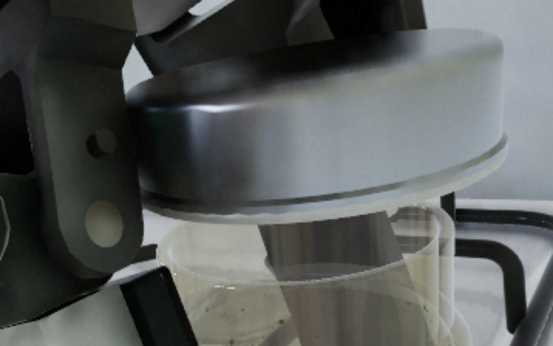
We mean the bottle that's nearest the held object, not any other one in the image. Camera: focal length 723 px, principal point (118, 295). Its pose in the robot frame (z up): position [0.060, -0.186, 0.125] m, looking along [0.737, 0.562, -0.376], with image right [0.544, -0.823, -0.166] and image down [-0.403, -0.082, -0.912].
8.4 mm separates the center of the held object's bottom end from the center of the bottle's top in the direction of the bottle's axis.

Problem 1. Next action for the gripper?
Shift the held object 1.9 mm left and 0.7 mm to the far side. Then guide it straight on.

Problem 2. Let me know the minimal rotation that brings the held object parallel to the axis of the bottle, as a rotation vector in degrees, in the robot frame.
[1, 0, 0]

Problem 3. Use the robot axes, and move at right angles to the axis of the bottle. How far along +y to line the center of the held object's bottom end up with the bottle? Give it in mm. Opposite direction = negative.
+2.0

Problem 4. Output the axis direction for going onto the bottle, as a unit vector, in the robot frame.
[0.00, 0.00, -1.00]

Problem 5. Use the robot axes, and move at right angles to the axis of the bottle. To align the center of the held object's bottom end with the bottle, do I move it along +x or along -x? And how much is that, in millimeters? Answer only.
-x, 0.1 mm

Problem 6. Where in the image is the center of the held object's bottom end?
(307, 169)

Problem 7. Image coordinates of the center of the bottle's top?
(297, 230)

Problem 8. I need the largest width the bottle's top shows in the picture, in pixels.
301 px

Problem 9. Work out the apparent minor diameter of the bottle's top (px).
96 px

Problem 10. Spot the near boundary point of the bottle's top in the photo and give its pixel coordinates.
(299, 287)

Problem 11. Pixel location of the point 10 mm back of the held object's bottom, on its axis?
(301, 91)

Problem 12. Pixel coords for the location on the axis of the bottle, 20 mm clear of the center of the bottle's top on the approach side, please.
(285, 79)

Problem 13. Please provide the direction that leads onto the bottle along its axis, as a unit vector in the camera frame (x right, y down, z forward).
[0.17, 0.91, 0.38]

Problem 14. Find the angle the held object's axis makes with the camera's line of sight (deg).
76°

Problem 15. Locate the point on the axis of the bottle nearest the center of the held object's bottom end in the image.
(292, 169)

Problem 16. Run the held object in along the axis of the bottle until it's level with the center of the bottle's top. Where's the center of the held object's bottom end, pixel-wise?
(311, 230)

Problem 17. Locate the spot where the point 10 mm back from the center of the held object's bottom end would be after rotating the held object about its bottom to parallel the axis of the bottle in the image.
(302, 91)
